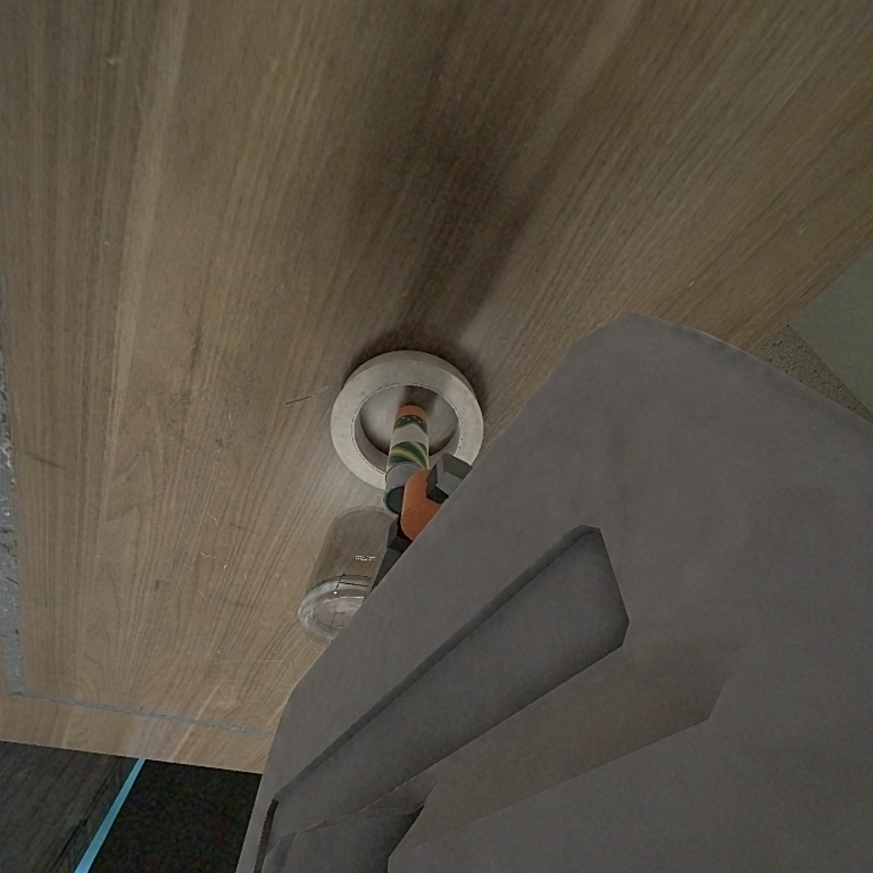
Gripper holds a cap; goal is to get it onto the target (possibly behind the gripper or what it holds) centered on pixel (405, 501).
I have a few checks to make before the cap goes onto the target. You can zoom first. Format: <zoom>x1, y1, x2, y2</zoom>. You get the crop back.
<zoom>350, 410, 520, 580</zoom>
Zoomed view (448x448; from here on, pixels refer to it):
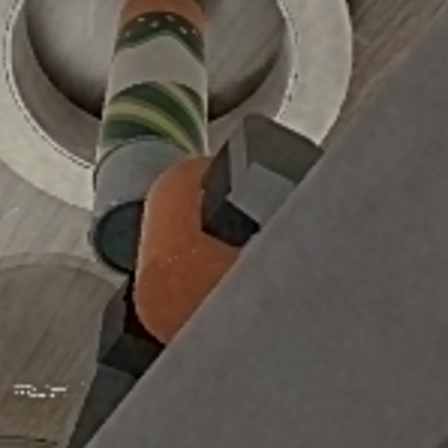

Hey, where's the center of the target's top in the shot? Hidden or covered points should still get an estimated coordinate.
[146, 241]

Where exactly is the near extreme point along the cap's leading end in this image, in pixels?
[216, 154]

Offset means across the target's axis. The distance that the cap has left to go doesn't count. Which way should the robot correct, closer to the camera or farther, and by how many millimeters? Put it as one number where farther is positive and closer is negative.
+14.3 mm

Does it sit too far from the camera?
No.

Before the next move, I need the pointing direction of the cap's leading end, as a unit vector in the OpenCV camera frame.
[0.00, -0.48, 0.88]

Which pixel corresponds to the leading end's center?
[213, 211]

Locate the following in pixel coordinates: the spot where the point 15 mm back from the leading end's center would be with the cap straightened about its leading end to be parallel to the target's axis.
[215, 267]

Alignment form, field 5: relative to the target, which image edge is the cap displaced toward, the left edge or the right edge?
Right edge

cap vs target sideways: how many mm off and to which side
13.3 mm, right

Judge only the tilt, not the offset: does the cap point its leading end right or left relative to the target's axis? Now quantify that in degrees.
right, 2 degrees

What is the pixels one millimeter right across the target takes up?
4.8

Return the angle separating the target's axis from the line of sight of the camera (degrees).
42 degrees

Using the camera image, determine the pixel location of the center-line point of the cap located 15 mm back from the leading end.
[212, 265]

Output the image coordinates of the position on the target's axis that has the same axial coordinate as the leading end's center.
[145, 266]

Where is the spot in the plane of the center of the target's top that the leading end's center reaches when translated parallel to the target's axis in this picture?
[213, 187]

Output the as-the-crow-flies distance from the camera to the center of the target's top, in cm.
17.9 cm

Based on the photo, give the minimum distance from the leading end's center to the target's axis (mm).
19.5 mm
